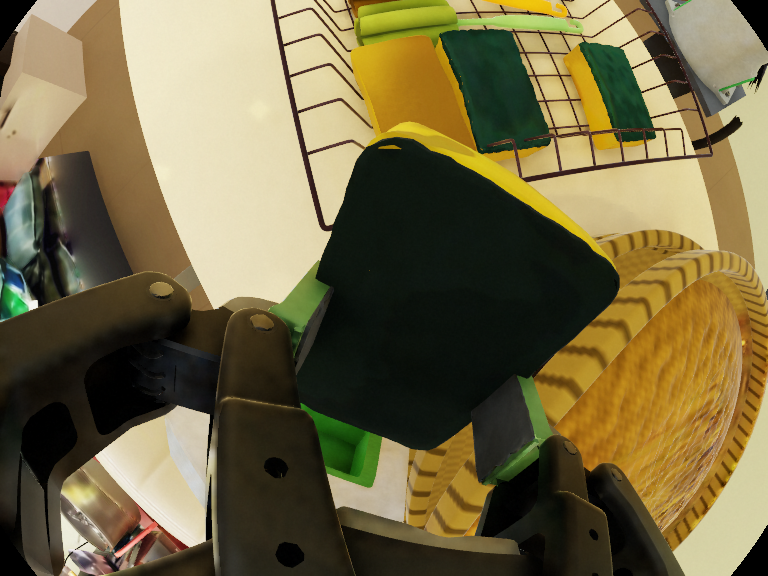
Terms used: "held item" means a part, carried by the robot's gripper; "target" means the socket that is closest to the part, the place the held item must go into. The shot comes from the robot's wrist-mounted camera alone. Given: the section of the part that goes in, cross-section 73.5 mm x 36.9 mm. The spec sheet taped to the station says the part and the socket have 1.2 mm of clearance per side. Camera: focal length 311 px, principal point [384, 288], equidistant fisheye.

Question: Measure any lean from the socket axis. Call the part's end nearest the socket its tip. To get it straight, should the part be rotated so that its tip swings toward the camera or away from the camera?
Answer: Toward the camera

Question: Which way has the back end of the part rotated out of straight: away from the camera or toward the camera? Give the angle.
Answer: Toward the camera, 12°

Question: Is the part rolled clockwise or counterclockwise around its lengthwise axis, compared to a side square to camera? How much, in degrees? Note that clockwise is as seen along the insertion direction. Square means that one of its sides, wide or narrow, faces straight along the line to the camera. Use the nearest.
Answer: Counterclockwise, 17 degrees

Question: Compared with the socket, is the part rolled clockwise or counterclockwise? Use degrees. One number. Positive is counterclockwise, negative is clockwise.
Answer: 1

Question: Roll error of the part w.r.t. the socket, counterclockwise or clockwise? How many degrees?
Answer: Counterclockwise, 1 degree

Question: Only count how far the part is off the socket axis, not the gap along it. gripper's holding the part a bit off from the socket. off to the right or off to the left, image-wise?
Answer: to the right

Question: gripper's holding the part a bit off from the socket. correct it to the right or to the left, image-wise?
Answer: to the left

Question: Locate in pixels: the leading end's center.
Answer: [361, 395]

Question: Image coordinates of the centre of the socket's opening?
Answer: [303, 424]

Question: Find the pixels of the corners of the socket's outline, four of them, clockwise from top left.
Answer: [255, 372], [371, 424], [360, 478], [224, 418]

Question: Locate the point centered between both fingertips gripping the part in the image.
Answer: [409, 337]

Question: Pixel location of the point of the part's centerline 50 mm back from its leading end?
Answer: [413, 326]

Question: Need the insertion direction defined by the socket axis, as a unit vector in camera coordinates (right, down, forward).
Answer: [-0.42, 0.81, 0.41]

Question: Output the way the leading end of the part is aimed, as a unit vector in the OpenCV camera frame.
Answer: [-0.40, 0.70, 0.58]

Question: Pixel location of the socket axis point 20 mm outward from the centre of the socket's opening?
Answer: [313, 403]

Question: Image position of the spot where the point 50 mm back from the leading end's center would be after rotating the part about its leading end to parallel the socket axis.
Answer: [413, 308]

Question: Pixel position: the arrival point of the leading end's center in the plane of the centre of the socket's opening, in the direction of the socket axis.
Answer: [332, 442]
